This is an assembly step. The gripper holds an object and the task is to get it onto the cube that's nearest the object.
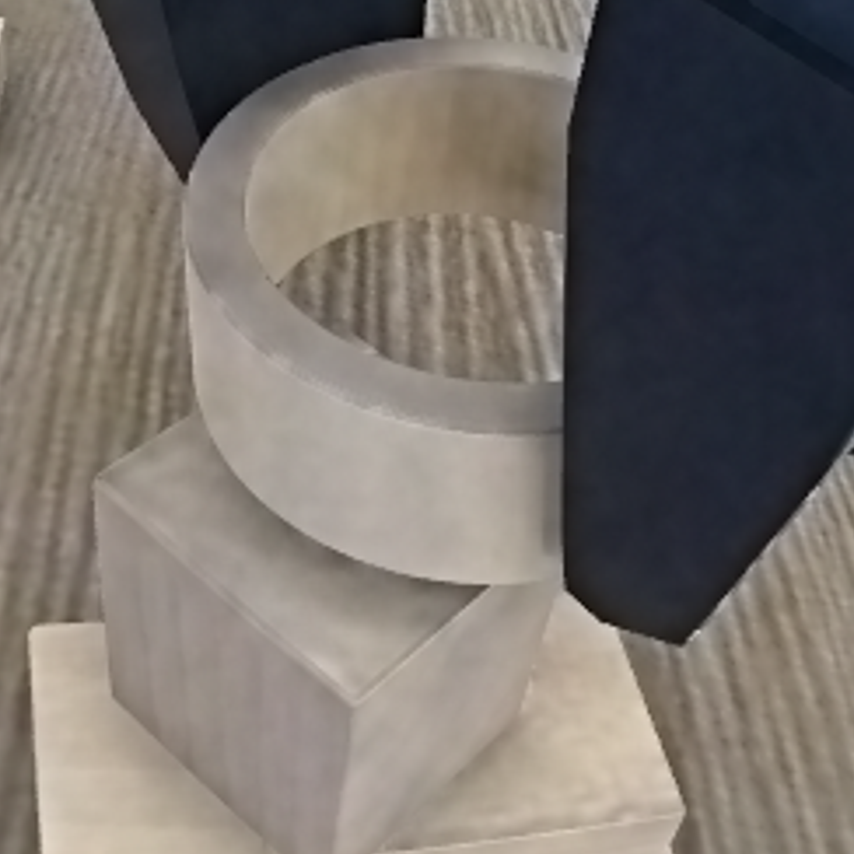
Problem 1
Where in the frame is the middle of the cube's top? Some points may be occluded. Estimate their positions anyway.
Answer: (343,487)
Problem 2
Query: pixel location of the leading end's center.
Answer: (469,357)
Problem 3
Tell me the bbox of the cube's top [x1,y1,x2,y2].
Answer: [81, 315, 600, 708]
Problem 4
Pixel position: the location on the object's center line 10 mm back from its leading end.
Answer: (482,256)
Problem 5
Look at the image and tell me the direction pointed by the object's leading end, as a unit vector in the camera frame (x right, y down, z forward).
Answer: [-0.13, 0.68, 0.72]
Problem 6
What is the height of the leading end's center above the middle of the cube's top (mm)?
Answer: 12
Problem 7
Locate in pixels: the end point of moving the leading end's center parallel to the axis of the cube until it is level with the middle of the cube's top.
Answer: (447,468)
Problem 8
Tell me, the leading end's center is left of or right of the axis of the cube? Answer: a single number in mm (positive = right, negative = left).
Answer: +8
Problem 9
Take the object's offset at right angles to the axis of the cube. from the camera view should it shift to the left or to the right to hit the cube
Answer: to the left
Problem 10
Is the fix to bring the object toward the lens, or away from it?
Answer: Toward the lens, 4 mm.
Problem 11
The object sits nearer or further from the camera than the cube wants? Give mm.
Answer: Further, 4 mm.
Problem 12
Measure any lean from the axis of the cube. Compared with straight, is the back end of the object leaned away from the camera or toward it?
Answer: Toward the camera
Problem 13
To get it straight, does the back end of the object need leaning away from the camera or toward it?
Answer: Away from the camera
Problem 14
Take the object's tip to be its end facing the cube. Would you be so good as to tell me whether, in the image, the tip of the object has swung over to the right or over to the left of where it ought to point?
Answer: It has swung 3.3° over to the right.
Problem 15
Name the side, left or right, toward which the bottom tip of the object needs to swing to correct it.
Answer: left
